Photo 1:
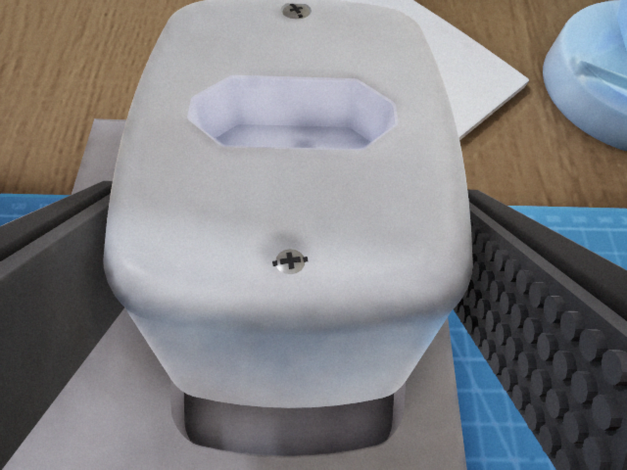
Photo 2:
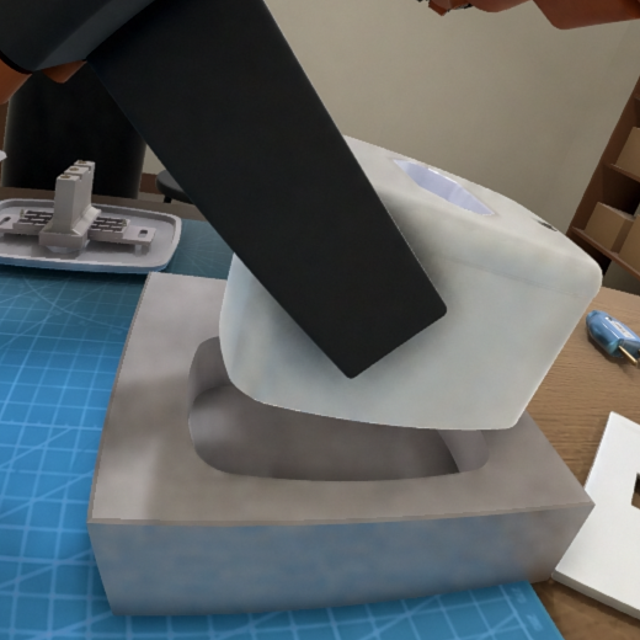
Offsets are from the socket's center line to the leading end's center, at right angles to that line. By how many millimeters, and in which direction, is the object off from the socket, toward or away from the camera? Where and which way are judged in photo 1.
5.4 mm away from the camera
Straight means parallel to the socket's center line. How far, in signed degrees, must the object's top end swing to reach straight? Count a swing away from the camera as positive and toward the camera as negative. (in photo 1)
-5°
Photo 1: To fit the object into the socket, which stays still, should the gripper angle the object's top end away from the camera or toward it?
Angle the top end 5 degrees toward the camera.
